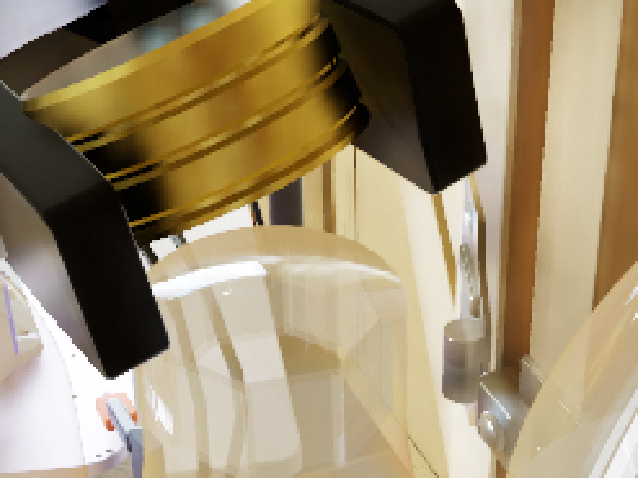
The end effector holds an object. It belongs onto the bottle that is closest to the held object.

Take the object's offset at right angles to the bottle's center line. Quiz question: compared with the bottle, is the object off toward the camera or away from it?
Toward it

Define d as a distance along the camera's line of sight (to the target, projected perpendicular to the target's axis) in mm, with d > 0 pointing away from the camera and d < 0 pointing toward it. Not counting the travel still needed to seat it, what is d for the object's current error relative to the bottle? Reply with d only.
-2.2

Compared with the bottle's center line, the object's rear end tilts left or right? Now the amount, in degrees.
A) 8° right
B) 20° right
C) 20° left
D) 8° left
C

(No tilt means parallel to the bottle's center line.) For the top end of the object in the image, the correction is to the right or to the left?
right

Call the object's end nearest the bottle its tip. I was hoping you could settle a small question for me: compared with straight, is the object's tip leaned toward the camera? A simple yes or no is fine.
Yes

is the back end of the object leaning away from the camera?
yes
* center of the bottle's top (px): [265, 303]
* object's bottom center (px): [223, 180]
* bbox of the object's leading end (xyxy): [81, 110, 371, 254]
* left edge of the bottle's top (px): [127, 312]
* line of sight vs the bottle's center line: 52°
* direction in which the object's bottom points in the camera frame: [0.43, 0.88, 0.18]
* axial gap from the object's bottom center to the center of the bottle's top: 18.9 mm
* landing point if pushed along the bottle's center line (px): [233, 317]
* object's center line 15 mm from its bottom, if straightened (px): [214, 58]
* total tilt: 28°
